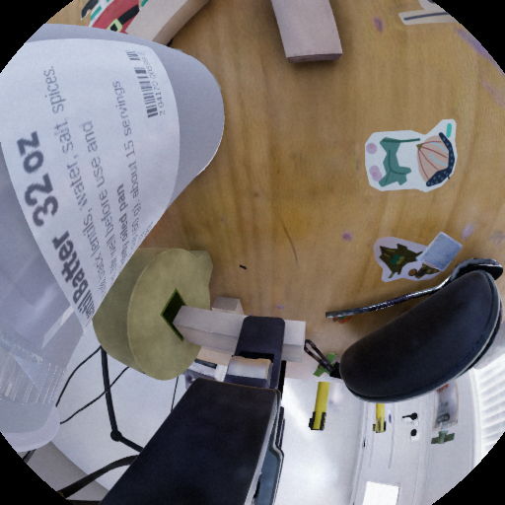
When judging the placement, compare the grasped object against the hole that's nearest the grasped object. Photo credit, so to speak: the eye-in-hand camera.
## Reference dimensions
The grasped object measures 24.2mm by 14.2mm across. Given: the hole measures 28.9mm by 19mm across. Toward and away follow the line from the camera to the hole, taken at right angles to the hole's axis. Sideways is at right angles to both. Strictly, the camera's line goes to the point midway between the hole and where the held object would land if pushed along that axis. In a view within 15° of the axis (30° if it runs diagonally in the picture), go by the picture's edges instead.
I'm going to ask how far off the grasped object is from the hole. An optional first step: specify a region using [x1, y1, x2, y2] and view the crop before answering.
[130, 250, 330, 450]
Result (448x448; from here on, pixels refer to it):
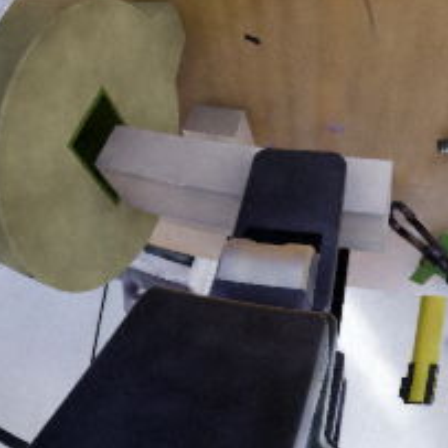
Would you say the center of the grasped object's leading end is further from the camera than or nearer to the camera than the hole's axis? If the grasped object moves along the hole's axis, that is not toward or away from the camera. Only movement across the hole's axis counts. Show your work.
Leading end at [121, 167], hole at [109, 149]
Gap along the axis ≈ 3.0 mm
Pushed straight in, it lands at [113, 165]
Its miss has a component of 7.5 px further from the camera
Scale that way ≈ 1.92 px/mm
Offset = 7.5 / 1.92 = 3.9 mm
So: further
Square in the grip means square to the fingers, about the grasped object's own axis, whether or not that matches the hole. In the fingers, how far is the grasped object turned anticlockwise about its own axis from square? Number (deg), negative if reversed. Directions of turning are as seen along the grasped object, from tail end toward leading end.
1
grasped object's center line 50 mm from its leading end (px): [286, 198]
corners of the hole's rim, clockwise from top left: [103, 92], [139, 151], [115, 200], [71, 145]
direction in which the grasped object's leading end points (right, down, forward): [-0.95, -0.03, 0.30]
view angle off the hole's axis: 55°
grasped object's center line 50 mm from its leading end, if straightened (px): [286, 196]
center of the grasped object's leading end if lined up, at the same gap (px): [117, 151]
